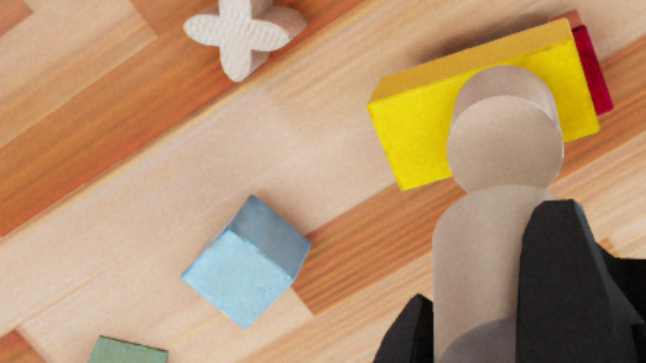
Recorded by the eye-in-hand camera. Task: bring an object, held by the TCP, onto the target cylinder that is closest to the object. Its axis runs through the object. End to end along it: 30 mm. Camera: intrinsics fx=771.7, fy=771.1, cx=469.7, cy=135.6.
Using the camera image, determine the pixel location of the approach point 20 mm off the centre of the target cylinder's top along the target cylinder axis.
(505, 185)

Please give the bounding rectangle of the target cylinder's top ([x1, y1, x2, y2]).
[445, 95, 563, 205]

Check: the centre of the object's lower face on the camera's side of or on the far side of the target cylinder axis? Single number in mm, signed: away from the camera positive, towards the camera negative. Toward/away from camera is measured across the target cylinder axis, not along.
3.1

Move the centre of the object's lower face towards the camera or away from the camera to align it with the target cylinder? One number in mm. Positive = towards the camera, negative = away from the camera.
3.1

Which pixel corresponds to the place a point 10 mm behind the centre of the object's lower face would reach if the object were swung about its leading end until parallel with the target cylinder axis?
(506, 262)

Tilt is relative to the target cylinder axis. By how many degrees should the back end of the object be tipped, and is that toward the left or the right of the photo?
5°, toward the left.

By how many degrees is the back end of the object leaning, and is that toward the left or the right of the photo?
5°, toward the right.

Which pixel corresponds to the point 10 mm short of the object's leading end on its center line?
(510, 275)

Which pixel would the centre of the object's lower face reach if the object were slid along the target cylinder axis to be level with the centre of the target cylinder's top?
(505, 164)

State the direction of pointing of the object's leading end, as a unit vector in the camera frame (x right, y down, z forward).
[-0.05, -0.62, 0.78]

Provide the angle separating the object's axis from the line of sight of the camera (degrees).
46

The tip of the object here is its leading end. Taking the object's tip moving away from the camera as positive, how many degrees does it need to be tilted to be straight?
19°

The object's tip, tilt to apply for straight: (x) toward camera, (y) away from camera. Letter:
y

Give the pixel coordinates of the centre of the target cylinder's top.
(504, 152)

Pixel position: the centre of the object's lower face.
(506, 237)
